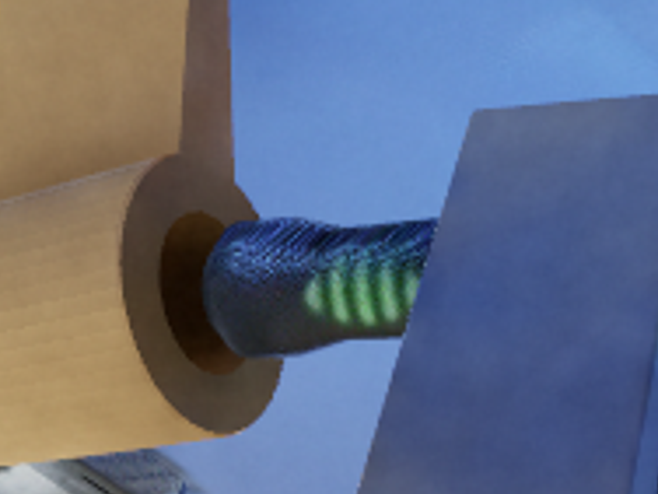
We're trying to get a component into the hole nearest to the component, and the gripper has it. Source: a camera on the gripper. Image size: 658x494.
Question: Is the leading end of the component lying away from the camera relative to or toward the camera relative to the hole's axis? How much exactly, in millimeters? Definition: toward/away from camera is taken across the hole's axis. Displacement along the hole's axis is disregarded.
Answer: away, 0.5 mm
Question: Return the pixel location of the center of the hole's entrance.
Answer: (209, 292)
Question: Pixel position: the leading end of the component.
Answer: (227, 290)
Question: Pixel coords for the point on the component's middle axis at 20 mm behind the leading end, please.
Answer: (381, 281)
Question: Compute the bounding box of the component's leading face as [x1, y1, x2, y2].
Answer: [195, 233, 258, 348]
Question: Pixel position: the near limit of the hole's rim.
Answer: (161, 302)
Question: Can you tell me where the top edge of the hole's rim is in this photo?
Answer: (192, 210)
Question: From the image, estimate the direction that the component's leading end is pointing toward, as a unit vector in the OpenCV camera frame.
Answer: [-0.93, 0.09, 0.36]
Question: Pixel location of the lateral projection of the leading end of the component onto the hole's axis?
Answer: (225, 289)
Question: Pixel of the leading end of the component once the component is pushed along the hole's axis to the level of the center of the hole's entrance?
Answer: (212, 294)
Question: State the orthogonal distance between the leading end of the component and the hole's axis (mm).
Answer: 0.5 mm
